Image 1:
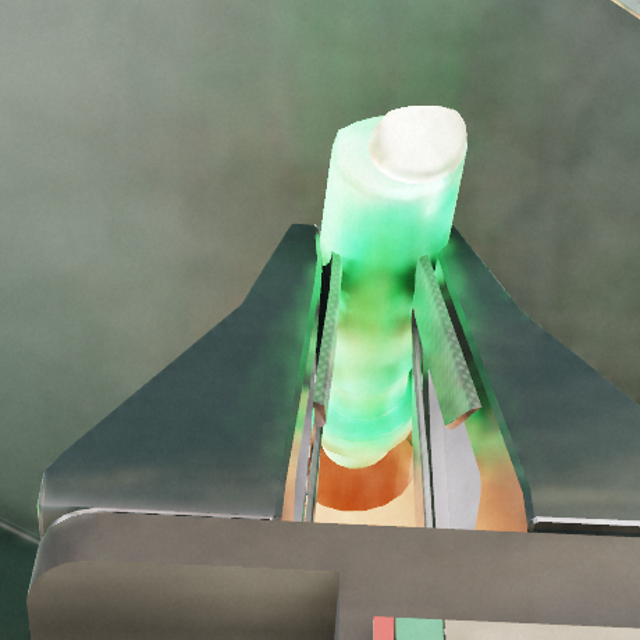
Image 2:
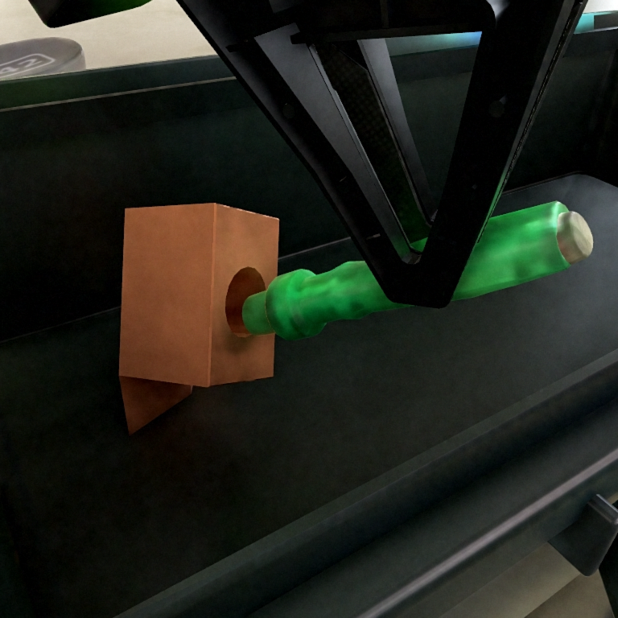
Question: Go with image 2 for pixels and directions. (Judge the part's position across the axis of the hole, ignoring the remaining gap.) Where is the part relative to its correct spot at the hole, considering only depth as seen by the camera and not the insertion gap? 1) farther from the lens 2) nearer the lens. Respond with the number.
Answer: 1

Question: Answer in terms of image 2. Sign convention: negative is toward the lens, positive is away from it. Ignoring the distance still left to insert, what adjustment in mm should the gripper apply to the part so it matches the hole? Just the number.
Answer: -2

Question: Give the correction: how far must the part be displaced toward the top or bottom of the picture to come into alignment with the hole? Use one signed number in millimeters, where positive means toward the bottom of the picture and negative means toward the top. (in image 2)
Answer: -4 mm

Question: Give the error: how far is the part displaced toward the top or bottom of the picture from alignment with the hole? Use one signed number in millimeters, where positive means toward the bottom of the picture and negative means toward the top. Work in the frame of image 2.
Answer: +4 mm

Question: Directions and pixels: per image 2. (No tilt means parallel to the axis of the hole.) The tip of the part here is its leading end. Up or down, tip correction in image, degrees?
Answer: Up 14°

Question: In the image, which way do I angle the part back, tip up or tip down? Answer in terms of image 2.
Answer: Tip up

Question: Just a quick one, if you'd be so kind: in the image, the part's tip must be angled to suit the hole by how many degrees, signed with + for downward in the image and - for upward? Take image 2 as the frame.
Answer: -14°

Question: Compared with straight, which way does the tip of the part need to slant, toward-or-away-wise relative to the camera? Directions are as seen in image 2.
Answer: Toward the camera
